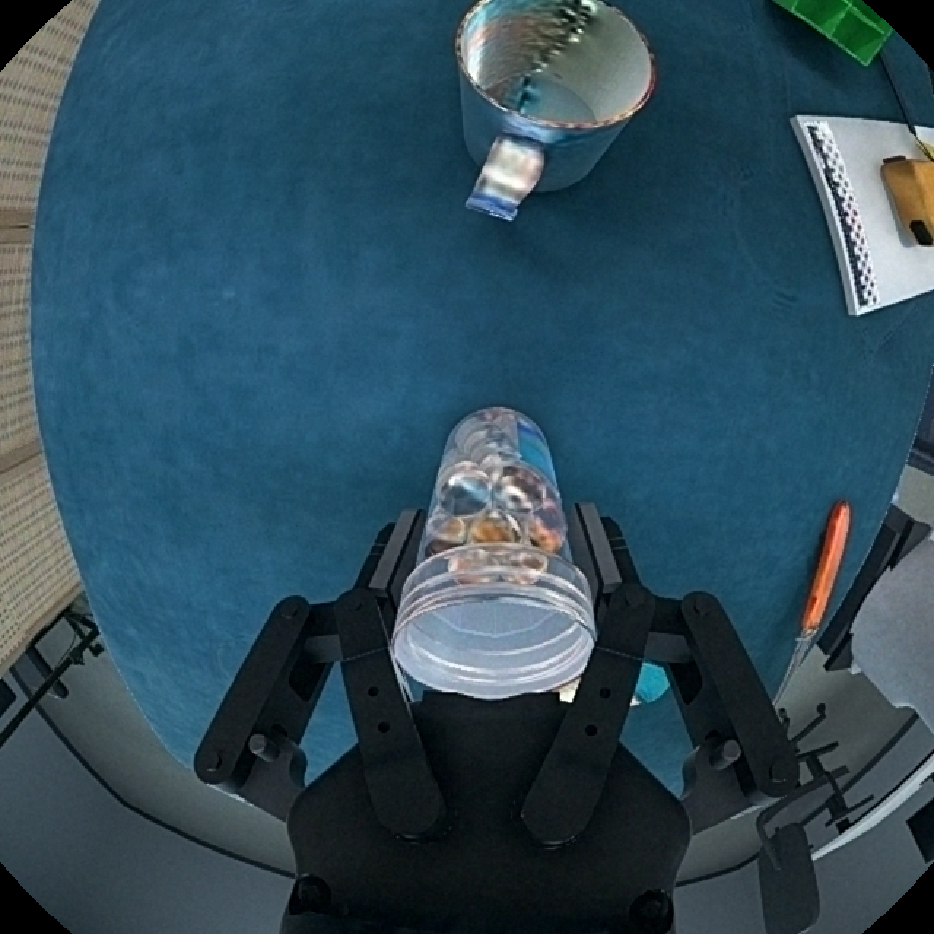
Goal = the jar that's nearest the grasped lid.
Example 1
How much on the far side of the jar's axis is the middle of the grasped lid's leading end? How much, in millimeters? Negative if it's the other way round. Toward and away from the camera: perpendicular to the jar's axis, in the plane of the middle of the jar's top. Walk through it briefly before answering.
Leading end at (496, 606), jar at (494, 579)
Gap along the axis ≈ 7.1 mm
Pushed straight on, it lands at (496, 591)
Its miss has a component of 12.1 px further from the camera
Scale that way ≈ 2.6 px/mm
Offset = 12.1 / 2.6 = 4.7 mm
So: 4.7
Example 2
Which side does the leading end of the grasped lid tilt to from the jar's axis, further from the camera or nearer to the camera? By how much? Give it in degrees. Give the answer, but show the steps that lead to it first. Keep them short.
If it were straight, the grasped lid would be seen about 40° from end-on
It's seen about 54° from end-on
Its tail end leans 54 - 40 = 14° further from the camera, so its leading end points nearer to the camera
So: nearer, 14°
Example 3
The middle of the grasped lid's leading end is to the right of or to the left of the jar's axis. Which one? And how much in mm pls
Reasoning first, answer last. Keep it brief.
Leading end at (496, 606), jar at (494, 579)
Gap along the axis ≈ 7.1 mm
Pushed straight on, it lands at (496, 591)
Its miss has a component of 1.4 px to the right
Scale that way ≈ 3.31 px/mm
Offset = 1.4 / 3.31 = 0.4 mm
So: right, 0.4 mm
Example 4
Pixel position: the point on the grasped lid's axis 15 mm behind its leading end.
(496, 650)
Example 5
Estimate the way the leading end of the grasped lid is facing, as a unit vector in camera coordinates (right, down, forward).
[0.05, -0.58, 0.81]
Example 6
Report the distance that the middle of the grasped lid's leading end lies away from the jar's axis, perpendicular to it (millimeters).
4.7 mm
